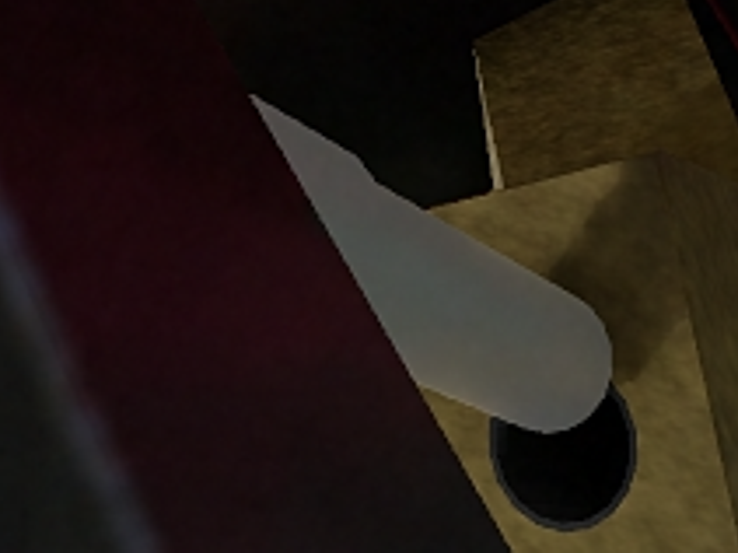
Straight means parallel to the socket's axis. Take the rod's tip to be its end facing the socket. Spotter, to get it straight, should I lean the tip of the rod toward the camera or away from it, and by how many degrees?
Toward the camera, 4°
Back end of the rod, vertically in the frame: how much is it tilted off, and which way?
6°, up
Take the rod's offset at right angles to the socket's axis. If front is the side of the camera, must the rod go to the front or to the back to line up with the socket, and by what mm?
To the front, 0.7 mm.
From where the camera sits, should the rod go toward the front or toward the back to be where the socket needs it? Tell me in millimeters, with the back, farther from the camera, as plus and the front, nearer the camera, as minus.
-0.7 mm
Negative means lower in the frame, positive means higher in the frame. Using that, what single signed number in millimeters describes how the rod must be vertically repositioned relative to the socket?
-5.3 mm
